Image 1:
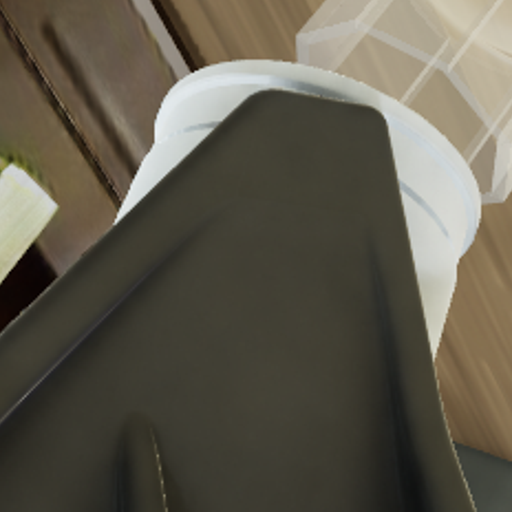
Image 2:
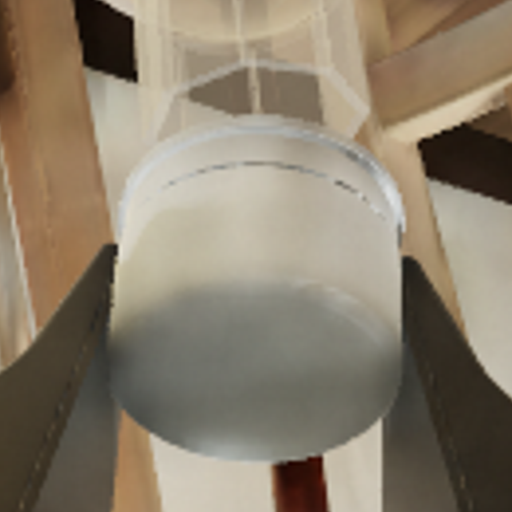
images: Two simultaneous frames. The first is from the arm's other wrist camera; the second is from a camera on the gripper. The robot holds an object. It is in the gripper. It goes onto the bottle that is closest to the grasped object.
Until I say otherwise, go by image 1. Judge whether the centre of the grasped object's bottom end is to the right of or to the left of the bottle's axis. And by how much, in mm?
Left, 3.0 mm
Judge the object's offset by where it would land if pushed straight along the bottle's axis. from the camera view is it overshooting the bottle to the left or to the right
to the left
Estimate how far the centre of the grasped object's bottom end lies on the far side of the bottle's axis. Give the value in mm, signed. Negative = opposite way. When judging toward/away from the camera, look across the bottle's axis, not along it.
-0.8
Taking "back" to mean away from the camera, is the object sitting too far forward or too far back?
too far forward
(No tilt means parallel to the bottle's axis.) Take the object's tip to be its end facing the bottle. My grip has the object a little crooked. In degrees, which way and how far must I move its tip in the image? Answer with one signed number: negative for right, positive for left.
-15°
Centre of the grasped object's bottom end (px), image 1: [317, 167]
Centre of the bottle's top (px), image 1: [397, 118]
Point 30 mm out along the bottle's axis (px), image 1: [218, 347]
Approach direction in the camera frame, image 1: [0.57, -0.63, 0.53]
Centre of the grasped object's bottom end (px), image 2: [260, 219]
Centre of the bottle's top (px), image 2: [256, 127]
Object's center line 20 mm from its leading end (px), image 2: [255, 357]
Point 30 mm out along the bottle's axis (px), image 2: [282, 367]
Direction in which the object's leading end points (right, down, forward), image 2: [0.05, -0.74, 0.67]
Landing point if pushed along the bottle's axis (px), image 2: [252, 142]
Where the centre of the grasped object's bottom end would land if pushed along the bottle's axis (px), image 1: [375, 95]
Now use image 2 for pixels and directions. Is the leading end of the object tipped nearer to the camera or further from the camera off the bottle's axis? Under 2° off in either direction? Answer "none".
Further
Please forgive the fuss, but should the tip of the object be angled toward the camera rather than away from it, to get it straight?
Yes
